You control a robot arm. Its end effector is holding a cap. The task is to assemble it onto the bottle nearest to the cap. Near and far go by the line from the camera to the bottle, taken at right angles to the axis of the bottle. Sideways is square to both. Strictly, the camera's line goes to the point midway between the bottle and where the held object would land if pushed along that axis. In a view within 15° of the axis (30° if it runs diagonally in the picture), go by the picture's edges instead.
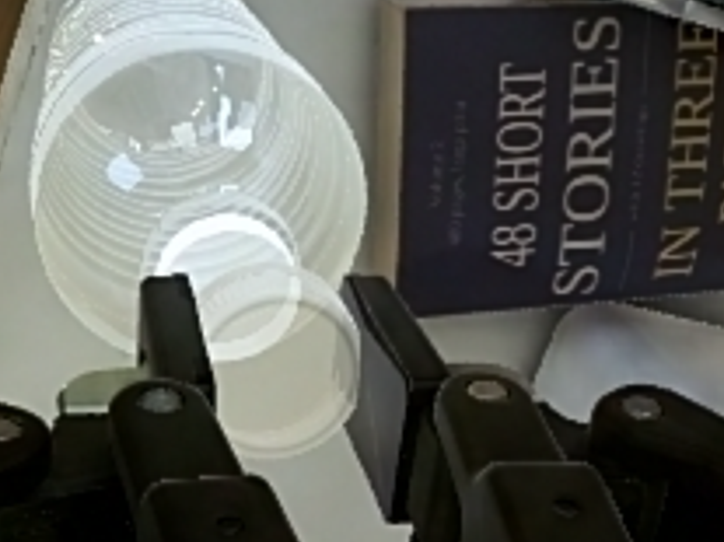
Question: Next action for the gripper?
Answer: Tilt the cap's back end 3° left and 5° away from the camera, pivoting on its leading end. Shift the cap 2.5 mm left and 8.6 mm towards the camera. Then guide it straight on.

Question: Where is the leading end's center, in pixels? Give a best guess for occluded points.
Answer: (263, 349)

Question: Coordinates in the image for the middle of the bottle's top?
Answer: (229, 297)

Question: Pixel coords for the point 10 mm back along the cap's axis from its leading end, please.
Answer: (275, 374)

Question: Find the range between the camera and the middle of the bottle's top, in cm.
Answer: 16.8 cm

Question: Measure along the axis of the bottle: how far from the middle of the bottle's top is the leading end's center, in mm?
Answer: 3.4 mm

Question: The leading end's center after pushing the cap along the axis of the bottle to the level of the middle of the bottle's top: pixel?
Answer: (260, 340)

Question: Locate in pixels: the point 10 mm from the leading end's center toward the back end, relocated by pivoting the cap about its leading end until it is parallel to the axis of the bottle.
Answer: (274, 381)
